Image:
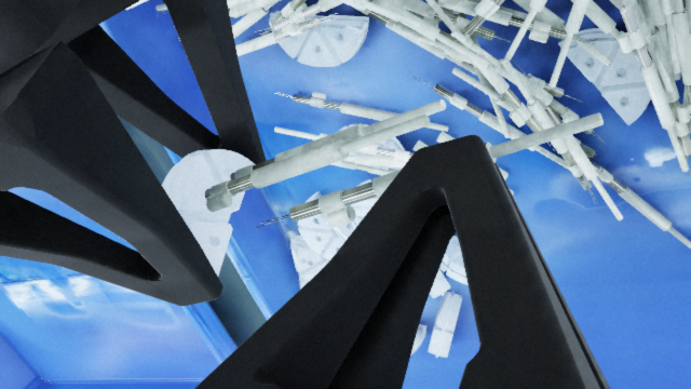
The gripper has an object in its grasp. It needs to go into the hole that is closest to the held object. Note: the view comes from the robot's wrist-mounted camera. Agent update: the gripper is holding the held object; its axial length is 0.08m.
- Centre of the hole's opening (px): (213, 240)
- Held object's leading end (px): (257, 225)
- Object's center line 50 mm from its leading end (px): (450, 166)
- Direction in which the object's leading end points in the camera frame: [-0.84, 0.26, 0.47]
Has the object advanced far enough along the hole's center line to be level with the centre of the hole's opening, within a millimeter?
No
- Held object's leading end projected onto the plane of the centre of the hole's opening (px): (209, 240)
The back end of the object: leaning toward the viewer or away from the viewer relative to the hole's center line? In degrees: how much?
Away, 4°
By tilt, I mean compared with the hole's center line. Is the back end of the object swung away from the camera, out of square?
Yes
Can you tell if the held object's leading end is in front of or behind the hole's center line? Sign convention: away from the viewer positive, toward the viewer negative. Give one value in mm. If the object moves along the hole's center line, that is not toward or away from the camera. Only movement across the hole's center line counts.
-1.6
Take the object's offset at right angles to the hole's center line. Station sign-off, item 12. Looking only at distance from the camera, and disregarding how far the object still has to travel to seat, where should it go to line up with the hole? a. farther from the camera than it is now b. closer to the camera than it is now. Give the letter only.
a
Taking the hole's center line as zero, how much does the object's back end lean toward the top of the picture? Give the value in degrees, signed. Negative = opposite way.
+1
